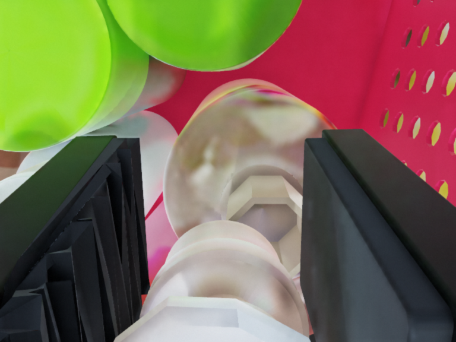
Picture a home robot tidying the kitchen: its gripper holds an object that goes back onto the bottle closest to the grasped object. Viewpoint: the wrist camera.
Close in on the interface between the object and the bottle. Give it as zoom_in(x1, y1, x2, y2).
zoom_in(80, 82, 340, 342)
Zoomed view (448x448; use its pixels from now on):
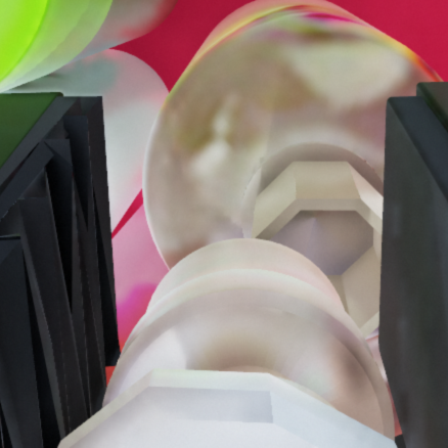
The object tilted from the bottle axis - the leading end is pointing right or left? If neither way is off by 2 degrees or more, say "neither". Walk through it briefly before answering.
Leading end at [245, 340]
20 mm back along its center line: [240, 406]
If it were straight, that would be at [236, 434]
The difference has a component of 4.8 px right
At about 11.05 px/mm, that's 4.8 / 11.05 = 0.4 mm
Its tail end leans asin(0.4 / 20) = 1° that way, so its leading end points left
Answer: neither
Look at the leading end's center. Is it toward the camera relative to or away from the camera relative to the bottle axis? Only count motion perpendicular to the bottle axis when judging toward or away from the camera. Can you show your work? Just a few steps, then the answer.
Leading end at [245, 340], bottle at [327, 274]
Gap along the axis ≈ 7.7 mm
Pushed straight on, it lands at [248, 314]
Its miss has a component of 38.5 px away from the camera
Scale that way ≈ 7.72 px/mm
Offset = 38.5 / 7.72 = 5.0 mm
Answer: away
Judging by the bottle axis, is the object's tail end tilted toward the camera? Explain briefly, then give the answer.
Leading end at [245, 340]
20 mm back along its center line: [240, 406]
If it were straight, that would be at [236, 434]
The difference has a component of 26.5 px toward the camera
At about 10.13 px/mm, that's 26.5 / 10.13 = 2.6 mm
Its tail end leans asin(2.6 / 20) = 7° that way, so its leading end points away from the camera
Answer: yes
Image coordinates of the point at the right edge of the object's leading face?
[349, 338]
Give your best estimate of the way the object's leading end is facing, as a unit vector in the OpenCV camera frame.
[0.01, -0.07, 1.00]
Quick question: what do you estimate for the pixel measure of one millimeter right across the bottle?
8.2
